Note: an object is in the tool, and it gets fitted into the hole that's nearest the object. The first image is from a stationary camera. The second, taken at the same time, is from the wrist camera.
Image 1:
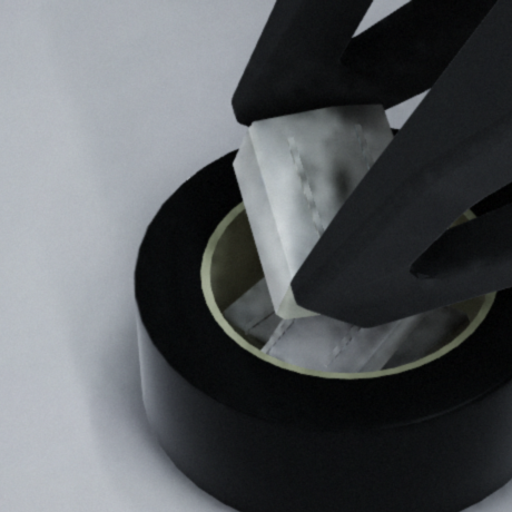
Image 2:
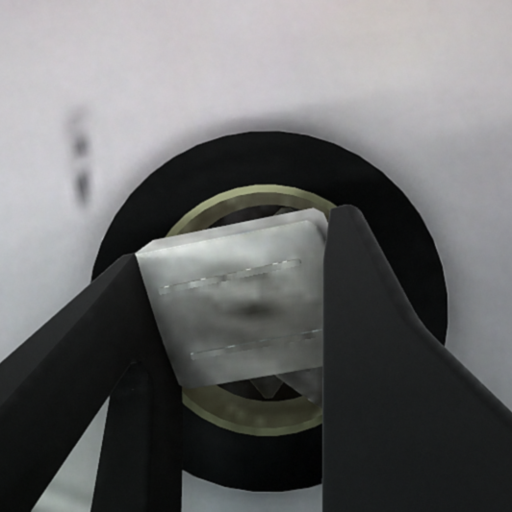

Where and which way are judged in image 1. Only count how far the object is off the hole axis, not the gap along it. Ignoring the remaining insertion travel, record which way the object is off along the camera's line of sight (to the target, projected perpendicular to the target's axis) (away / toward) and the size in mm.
Toward, 0.7 mm

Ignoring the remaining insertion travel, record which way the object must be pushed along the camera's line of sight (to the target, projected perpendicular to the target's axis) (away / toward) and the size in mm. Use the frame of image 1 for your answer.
Away, 0.7 mm

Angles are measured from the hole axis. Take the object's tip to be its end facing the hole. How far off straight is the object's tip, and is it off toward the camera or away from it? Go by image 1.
7°, away from the camera

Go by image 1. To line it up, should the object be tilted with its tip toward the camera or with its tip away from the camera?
Tilt it 7° with its tip toward the camera.

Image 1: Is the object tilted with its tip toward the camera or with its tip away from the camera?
It's tilted 7° with its tip away from the camera.

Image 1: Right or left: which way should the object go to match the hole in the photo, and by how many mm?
Right, 3.8 mm

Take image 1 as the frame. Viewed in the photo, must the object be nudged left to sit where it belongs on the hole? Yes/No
No

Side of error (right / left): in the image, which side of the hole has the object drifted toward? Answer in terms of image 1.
Left

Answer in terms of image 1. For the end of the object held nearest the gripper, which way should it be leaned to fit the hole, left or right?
left
